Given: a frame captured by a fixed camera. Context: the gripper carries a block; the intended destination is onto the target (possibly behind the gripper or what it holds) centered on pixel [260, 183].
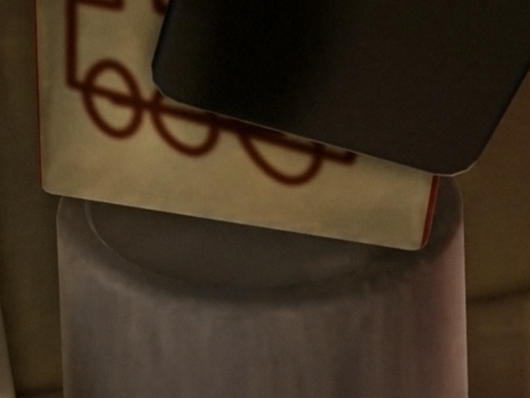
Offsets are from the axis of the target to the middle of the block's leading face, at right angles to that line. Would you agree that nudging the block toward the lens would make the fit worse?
Yes
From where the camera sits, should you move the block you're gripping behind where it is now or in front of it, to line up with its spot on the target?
Behind
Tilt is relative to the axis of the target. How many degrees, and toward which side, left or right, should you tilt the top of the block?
6 degrees, left
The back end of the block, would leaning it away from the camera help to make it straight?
Yes
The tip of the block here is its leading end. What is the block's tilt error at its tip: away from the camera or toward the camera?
The tip is off by 2° away from the camera.
